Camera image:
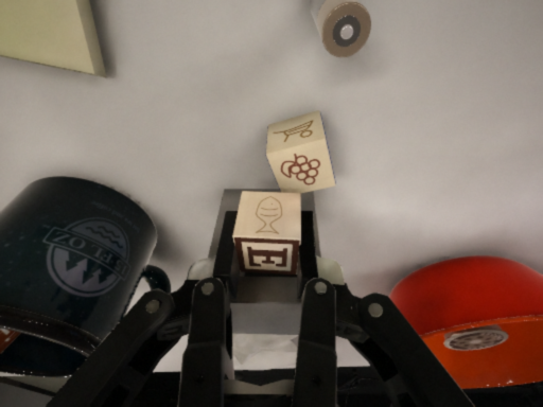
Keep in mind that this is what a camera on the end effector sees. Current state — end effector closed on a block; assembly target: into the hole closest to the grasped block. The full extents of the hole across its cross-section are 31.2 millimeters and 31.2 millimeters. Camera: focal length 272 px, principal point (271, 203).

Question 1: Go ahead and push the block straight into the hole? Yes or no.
Yes. It's lined up and straight, so guide it straight in.

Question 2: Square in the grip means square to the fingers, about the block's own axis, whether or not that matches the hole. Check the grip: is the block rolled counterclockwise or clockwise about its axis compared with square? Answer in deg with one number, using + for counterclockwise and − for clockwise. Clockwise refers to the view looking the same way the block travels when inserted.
-1.8

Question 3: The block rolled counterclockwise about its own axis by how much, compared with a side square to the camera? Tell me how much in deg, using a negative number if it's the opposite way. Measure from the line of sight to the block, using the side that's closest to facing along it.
-5.3
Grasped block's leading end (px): (270, 249)
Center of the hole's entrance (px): (270, 251)
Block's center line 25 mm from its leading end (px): (269, 219)
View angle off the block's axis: 34.8 deg

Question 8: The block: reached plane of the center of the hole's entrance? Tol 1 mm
Yes
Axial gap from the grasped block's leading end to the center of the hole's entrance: 0.7 mm
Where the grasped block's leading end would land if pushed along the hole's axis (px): (270, 250)
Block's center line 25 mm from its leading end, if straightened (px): (268, 218)
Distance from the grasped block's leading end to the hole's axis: 0.7 mm
